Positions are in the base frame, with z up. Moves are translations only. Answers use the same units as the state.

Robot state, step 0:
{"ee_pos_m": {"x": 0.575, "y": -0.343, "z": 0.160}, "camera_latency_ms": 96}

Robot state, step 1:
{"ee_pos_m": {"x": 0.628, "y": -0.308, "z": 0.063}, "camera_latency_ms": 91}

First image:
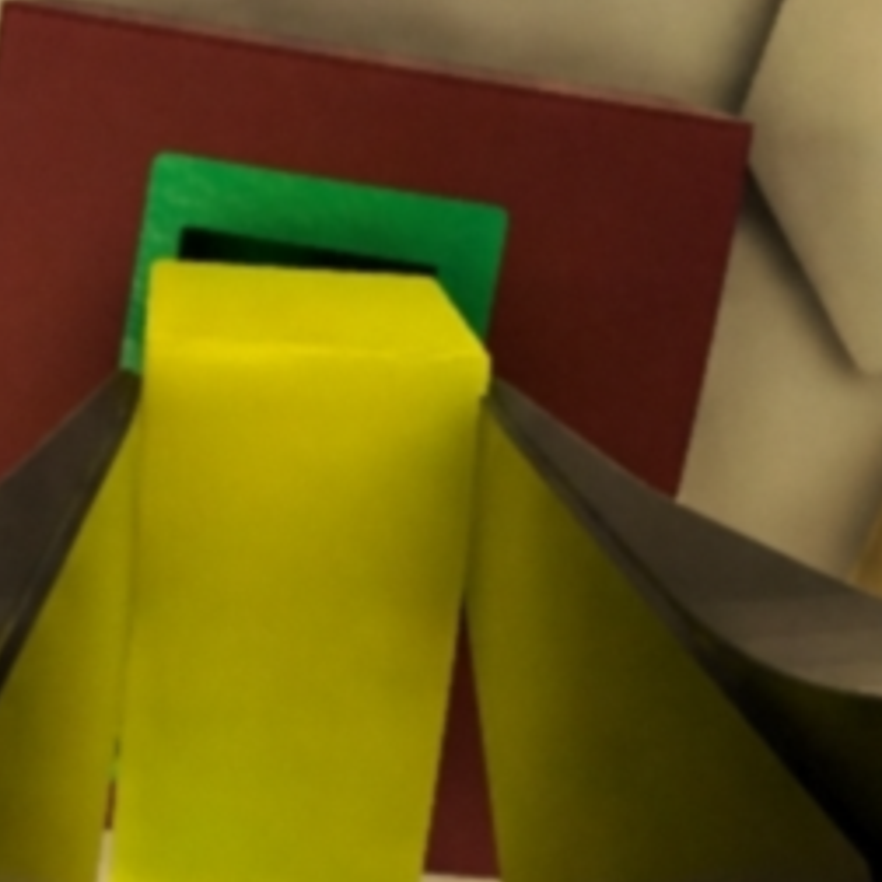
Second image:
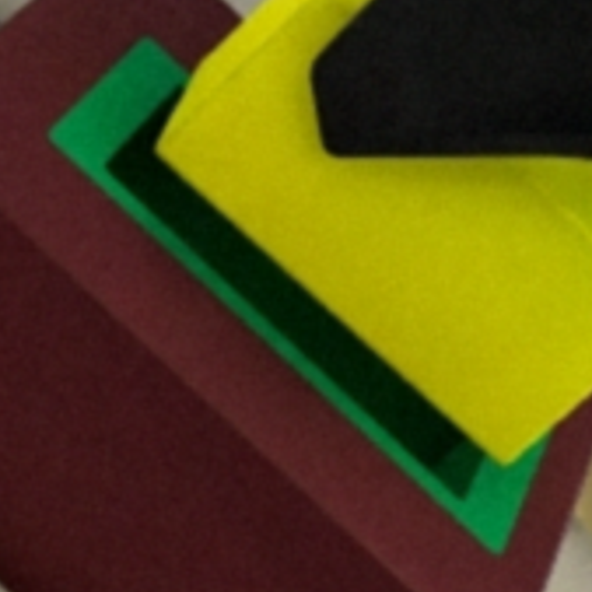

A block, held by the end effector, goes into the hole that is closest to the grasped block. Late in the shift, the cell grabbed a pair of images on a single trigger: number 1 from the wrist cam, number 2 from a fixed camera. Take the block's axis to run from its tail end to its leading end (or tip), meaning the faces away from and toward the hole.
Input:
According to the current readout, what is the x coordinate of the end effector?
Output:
0.628 m
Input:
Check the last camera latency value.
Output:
91 ms
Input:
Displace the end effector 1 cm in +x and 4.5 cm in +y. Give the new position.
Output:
{"x": 0.638, "y": -0.263, "z": 0.063}
